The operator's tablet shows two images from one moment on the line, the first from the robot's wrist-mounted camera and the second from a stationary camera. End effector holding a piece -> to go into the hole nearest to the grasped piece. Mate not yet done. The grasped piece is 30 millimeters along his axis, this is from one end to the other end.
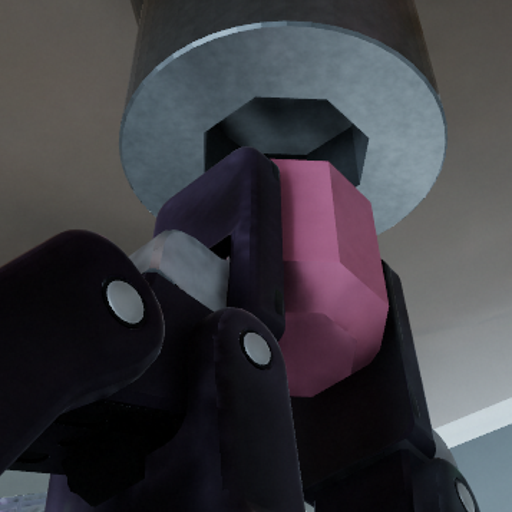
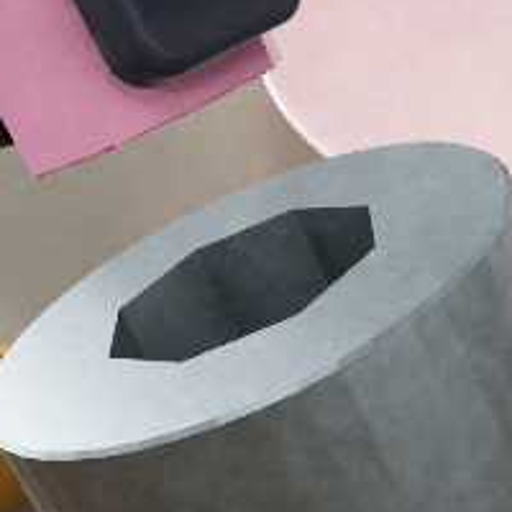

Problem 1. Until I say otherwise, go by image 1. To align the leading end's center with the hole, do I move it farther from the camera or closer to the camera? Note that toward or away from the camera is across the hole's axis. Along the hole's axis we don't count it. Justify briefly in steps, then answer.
Image 1: leading end at (287, 223), hole at (285, 159)
Image 2: leading end at (161, 117), hole at (241, 279)
Let g be the gap along the axis, d the offset away from image 1's camera, and s the offset to the right in image 1
s ≈ 0.0 mm
In image 1 it looks 11.3 mm out along the axis: 0.7 g + 0.71 d = 11.3
In image 2 it looks 19.2 mm out along the axis: 0.94 g - 0.34 d - 0.03 s = 19.2
Solving: g = 19.3 mm, d = -3.1 mm
Final answer: farther
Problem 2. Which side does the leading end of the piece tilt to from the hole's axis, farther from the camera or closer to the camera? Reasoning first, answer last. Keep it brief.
If it were straight, the piece would be seen about 50° from end-on
It's seen about 40° from end-on
Its rear end leans 50 - 40 = 10° closer to the camera, so its leading end points farther from the camera
Final answer: farther
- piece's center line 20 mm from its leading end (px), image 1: (290, 306)
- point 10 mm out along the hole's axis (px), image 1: (286, 197)
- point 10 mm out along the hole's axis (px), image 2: (201, 201)
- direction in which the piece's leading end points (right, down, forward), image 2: [0.40, 0.86, 0.32]
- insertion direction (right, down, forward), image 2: [0.36, 0.80, 0.48]
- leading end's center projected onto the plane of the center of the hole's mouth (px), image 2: (239, 270)
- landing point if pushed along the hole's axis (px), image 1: (284, 148)
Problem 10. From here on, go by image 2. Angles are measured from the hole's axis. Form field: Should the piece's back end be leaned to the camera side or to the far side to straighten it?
The back end should be leaned 10° to the camera side.
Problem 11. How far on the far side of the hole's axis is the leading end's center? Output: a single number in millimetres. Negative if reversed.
+3.2
